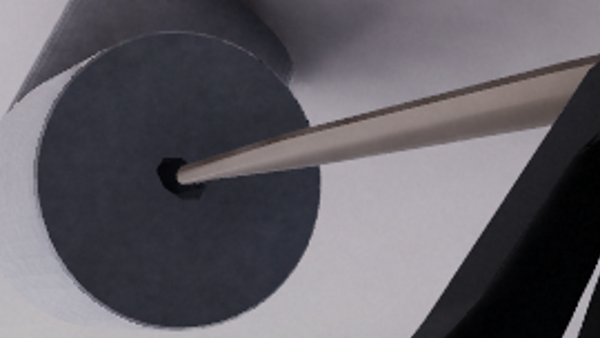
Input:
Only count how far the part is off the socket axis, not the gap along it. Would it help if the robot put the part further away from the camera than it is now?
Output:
Yes

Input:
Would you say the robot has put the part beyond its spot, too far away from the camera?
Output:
No

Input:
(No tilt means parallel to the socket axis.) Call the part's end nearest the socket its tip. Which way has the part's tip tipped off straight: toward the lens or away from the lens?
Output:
Toward the lens, by 9°.

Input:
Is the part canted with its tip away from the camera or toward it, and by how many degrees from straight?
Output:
Tip toward the camera, 9°
